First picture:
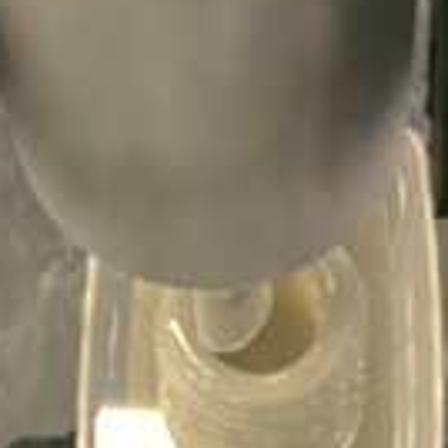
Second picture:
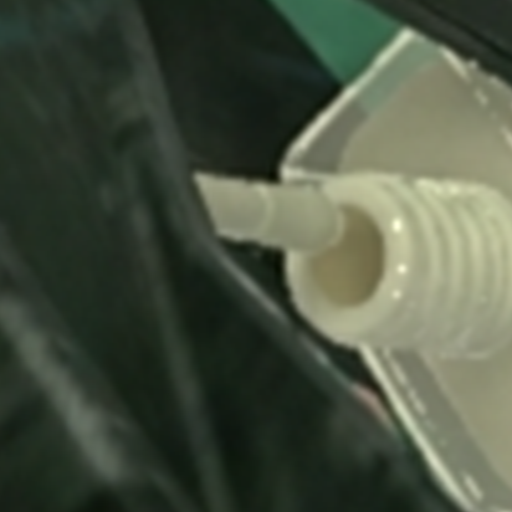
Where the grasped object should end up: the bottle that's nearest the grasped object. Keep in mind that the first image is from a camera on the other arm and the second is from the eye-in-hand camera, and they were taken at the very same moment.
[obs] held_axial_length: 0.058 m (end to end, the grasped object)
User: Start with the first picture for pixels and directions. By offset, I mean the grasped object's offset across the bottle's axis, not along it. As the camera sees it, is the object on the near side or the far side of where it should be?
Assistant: the near side
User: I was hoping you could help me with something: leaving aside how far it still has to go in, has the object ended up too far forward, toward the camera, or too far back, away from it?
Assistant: forward
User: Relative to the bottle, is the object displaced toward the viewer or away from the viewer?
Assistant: Toward the viewer
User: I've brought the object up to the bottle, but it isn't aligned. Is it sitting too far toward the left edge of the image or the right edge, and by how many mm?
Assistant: The left edge, 1 mm
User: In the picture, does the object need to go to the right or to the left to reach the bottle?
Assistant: It needs to go to the right.
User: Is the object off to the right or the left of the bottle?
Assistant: It's off to the left.
